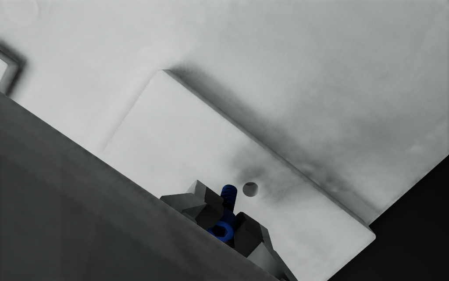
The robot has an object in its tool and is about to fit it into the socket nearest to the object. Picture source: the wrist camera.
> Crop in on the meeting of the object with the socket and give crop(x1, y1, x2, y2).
crop(180, 140, 280, 240)
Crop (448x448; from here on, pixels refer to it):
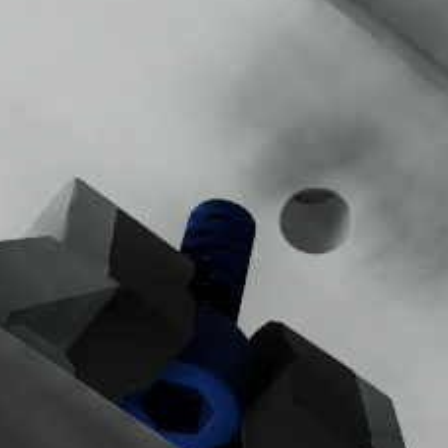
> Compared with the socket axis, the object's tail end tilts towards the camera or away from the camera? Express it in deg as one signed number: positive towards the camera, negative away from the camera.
-11
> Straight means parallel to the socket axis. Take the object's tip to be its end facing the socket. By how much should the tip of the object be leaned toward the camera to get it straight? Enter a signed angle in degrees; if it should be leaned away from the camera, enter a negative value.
-11°
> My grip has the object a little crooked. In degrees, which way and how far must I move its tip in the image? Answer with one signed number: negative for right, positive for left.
8°
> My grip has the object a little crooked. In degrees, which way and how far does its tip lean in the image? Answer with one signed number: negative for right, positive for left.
-8°
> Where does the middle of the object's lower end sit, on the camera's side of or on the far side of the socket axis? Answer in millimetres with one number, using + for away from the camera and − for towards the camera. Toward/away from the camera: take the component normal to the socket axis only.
-4
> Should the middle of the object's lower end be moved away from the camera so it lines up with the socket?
Yes
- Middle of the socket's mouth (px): [316, 221]
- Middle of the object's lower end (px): [222, 223]
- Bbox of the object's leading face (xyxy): [189, 195, 256, 250]
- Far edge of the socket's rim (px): [317, 254]
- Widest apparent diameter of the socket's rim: 72 px
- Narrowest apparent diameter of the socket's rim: 65 px
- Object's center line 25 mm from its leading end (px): [182, 386]
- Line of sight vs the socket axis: 27°
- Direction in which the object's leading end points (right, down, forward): [0.17, -0.46, 0.87]
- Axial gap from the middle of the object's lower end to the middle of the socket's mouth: 8 mm
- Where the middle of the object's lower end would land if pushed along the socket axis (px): [224, 193]
